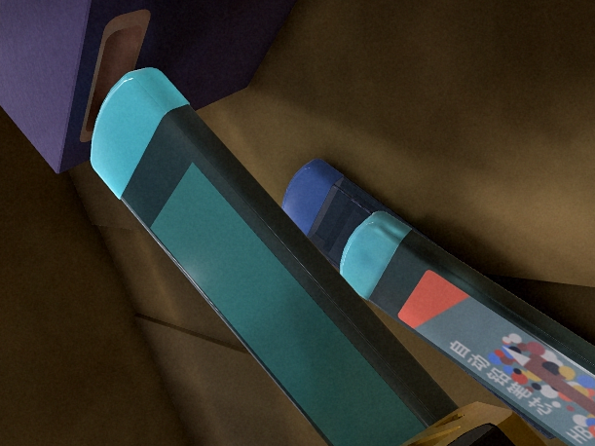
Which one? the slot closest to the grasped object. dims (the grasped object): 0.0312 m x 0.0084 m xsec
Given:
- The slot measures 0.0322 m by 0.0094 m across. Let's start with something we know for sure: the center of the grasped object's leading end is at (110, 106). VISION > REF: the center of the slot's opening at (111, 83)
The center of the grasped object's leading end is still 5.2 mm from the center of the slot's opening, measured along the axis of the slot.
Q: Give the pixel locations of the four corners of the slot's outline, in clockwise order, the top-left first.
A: (107, 33), (144, 22), (115, 121), (84, 134)
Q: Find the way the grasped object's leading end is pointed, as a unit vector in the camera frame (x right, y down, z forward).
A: [-0.66, -0.75, 0.12]
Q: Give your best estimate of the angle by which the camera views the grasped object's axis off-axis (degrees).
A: 63.6
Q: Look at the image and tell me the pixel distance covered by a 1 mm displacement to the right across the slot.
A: 4.4
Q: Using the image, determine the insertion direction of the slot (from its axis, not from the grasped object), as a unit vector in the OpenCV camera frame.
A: [-0.65, -0.75, 0.12]
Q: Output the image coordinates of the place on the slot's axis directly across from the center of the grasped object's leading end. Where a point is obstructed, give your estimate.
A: (126, 100)
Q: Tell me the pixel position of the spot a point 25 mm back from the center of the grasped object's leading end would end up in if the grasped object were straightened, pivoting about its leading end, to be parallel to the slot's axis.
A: (182, 191)
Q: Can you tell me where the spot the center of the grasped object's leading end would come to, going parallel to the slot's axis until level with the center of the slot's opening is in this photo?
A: (95, 89)
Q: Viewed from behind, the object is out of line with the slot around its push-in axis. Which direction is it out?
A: Clockwise
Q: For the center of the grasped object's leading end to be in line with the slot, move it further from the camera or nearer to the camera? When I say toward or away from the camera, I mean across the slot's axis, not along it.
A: Further
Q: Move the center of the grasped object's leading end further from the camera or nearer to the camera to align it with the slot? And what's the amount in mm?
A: 2 mm further
